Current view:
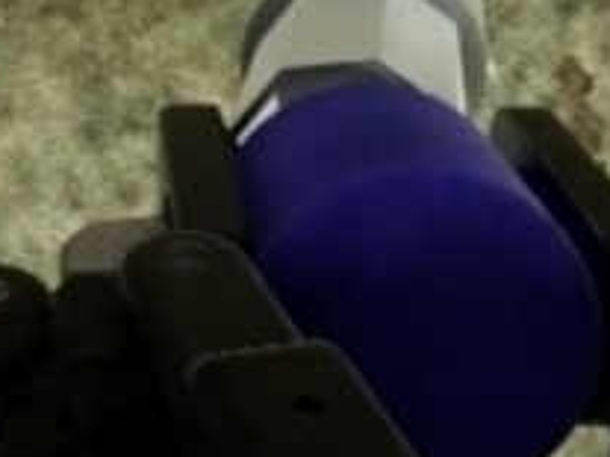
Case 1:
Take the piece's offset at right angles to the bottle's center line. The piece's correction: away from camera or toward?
Toward the camera.
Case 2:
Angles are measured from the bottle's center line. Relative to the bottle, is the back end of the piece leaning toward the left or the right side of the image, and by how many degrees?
Toward the right side, 13 degrees
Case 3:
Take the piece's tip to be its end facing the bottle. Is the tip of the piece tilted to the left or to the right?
The tip is tilted to the left.
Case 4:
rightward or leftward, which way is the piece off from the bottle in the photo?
rightward
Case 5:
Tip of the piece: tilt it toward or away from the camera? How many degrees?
Toward, 7°
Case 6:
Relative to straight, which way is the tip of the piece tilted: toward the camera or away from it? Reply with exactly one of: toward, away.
away
